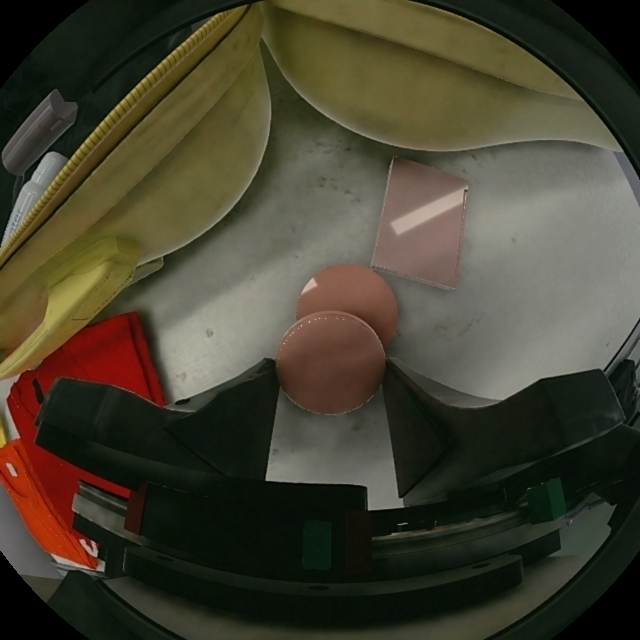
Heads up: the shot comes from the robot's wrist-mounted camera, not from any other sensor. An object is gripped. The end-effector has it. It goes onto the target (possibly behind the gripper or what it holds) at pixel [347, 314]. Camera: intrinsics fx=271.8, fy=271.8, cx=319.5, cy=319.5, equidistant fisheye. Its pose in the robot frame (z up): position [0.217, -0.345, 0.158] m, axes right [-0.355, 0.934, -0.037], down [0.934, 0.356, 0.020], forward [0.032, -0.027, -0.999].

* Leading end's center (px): (330, 362)
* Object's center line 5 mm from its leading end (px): (330, 366)
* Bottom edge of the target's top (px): (347, 366)
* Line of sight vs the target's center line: 4 degrees
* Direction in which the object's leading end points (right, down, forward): [0.02, -0.25, 0.97]
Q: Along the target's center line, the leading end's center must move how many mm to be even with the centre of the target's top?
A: Unclear when looking along the axis: probably 1 to 17 mm. A look from the side would help.
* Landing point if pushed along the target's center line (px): (330, 360)
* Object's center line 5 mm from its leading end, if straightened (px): (330, 364)
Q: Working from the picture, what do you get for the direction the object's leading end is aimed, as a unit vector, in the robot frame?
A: [-0.21, -0.09, -0.97]
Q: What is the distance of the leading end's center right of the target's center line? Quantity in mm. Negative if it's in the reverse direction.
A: -9.3
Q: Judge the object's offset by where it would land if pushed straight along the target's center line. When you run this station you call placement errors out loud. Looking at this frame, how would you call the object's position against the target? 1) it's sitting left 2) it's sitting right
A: 1
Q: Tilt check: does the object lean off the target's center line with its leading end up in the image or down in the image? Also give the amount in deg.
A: Up, 13 degrees
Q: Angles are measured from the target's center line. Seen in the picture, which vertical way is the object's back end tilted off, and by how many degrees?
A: Down, 13°
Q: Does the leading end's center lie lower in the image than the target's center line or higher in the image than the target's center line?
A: Lower
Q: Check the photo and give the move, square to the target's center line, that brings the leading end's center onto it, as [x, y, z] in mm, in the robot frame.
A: [-27.0, -0.3, 0.0]
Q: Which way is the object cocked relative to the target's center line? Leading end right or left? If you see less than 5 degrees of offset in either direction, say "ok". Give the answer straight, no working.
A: ok
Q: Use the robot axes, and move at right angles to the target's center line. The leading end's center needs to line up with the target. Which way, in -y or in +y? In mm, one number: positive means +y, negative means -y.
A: -0.3
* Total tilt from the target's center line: 13 degrees
